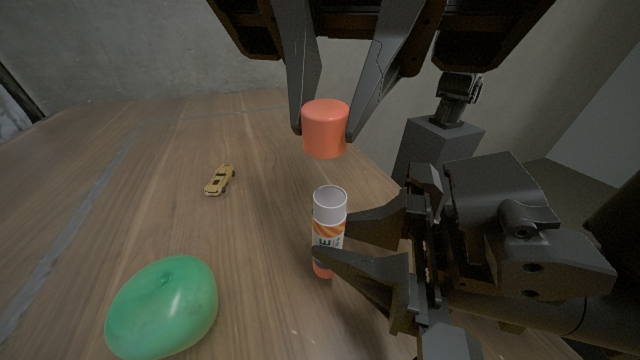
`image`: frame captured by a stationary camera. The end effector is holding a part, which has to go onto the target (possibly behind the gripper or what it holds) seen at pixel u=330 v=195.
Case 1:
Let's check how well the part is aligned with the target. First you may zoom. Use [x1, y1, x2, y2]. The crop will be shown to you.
[250, 70, 400, 220]
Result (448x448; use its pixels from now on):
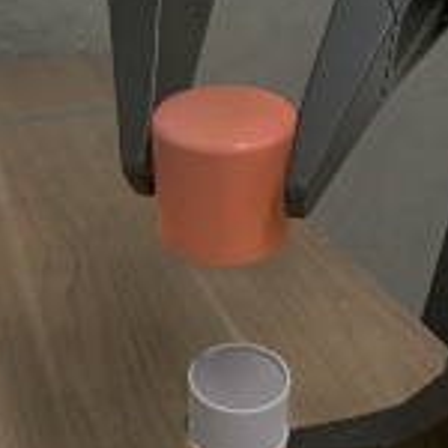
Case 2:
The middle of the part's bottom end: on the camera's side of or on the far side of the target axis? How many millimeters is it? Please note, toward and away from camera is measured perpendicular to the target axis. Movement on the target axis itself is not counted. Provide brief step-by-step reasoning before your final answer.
Bottom at (224, 226), target at (239, 375)
Gap along the axis ≈ 36.9 mm
Pushed straight on, it lands at (220, 359)
Its miss has a component of 15.4 px away from the camera
Scale that way ≈ 2.73 px/mm
Offset = 15.4 / 2.73 = 5.6 mm
Final answer: 5.6 mm to the far side
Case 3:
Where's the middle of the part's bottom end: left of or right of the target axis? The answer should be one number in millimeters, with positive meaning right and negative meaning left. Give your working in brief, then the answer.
Bottom at (224, 226), target at (239, 375)
Gap along the axis ≈ 36.9 mm
Pushed straight on, it lands at (220, 359)
Its miss has a component of 19.7 px left
Scale that way ≈ 4.1 px/mm
Offset = 19.7 / 4.1 = 4.8 mm
Final answer: -4.8
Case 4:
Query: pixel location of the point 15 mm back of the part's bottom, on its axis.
(224, 161)
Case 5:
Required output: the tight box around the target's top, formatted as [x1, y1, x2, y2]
[188, 342, 291, 412]
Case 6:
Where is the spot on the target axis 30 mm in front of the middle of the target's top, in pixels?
(245, 269)
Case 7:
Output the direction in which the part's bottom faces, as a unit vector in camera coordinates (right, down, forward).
[0.02, 0.72, 0.69]
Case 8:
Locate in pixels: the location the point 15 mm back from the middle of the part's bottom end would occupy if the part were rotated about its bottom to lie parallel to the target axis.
(226, 158)
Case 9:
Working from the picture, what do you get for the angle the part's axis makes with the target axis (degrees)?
6
